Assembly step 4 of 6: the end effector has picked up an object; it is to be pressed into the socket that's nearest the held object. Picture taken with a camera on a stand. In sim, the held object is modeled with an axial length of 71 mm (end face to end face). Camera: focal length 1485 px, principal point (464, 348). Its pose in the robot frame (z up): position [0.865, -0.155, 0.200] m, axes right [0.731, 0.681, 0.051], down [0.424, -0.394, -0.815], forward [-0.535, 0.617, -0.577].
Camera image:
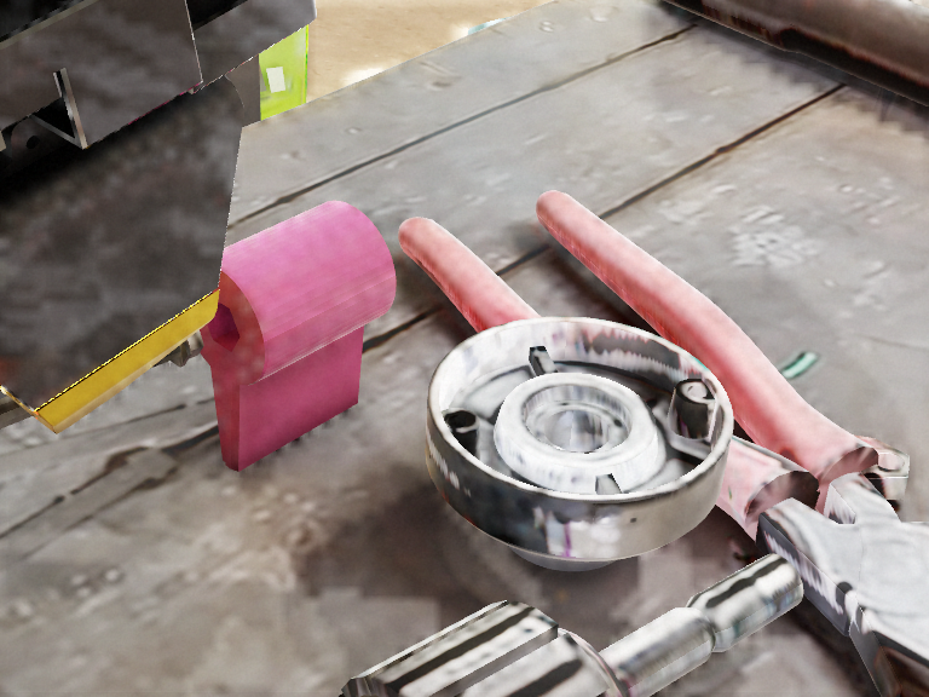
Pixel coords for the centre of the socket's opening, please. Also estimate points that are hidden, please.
(221, 324)

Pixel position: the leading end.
(192, 337)

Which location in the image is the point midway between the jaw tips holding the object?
(61, 403)

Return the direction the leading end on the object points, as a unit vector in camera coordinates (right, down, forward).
[0.67, -0.32, 0.66]

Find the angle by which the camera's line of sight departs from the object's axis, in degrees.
58 degrees

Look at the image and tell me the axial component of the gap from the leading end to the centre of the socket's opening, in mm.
6.6 mm

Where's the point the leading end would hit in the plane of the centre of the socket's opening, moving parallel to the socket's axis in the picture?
(219, 324)

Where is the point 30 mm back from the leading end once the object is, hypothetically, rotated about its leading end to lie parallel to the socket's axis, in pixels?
(58, 403)

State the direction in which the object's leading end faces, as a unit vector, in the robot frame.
[0.00, 1.00, -0.09]

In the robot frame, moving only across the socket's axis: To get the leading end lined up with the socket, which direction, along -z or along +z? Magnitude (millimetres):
+z, 0.3 mm

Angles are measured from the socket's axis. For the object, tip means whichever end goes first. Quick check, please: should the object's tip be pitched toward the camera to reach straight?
Yes

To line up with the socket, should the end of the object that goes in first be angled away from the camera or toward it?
toward

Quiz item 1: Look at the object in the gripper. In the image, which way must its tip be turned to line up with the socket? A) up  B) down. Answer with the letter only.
A

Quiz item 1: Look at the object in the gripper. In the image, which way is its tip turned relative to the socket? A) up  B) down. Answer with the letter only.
B

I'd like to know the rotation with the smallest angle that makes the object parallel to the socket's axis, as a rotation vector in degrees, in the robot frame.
[5, 0, 0]

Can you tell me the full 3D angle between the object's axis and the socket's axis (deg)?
5 degrees
